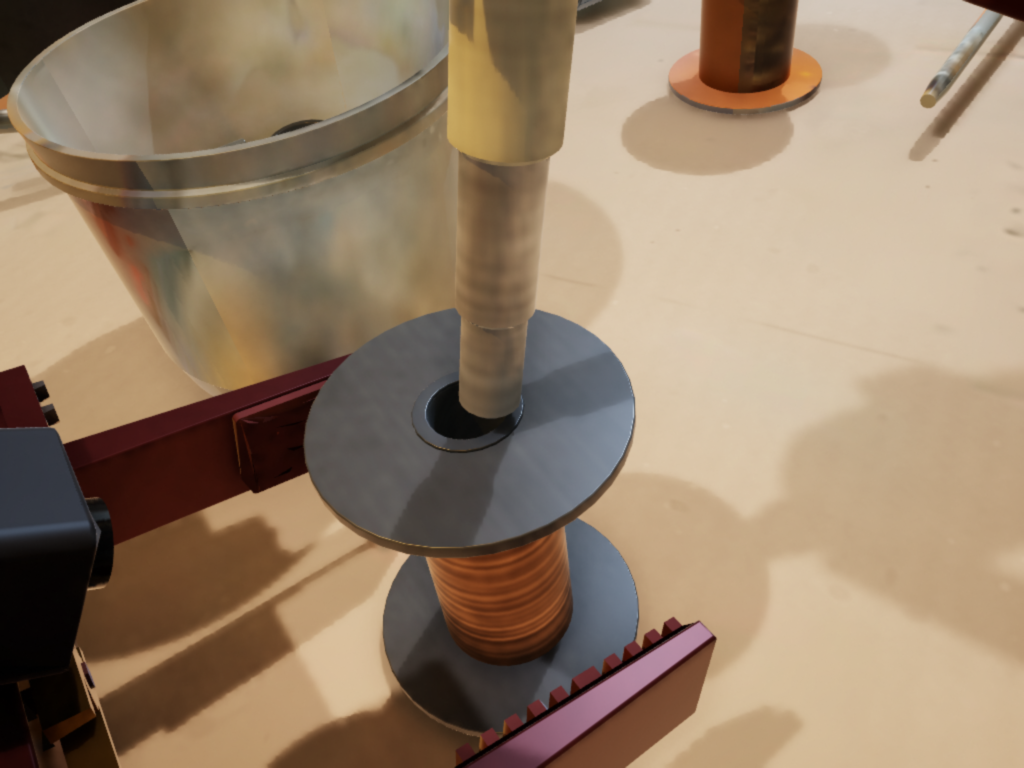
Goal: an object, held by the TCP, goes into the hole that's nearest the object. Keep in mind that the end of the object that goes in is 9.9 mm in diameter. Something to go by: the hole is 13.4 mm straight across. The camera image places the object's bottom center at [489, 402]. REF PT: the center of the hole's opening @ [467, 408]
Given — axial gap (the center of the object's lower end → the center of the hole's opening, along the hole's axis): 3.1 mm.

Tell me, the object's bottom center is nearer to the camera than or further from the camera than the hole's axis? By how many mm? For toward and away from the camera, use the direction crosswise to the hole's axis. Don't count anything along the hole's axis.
3 mm nearer

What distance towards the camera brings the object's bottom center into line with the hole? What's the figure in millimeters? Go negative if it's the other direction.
-3

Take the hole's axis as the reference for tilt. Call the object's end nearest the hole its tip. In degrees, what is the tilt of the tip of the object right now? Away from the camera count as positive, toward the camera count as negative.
-3.4°

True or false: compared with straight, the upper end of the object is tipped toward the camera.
False

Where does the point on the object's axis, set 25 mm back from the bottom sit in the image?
[497, 269]

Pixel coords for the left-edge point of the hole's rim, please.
[426, 416]

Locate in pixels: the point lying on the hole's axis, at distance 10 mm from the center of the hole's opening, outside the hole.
[458, 364]

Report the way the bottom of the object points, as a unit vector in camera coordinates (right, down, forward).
[-0.06, 0.77, 0.63]

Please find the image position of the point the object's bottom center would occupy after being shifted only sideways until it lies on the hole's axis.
[464, 394]

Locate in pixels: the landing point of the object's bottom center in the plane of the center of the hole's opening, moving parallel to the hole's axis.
[491, 415]

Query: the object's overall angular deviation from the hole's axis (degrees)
11.1
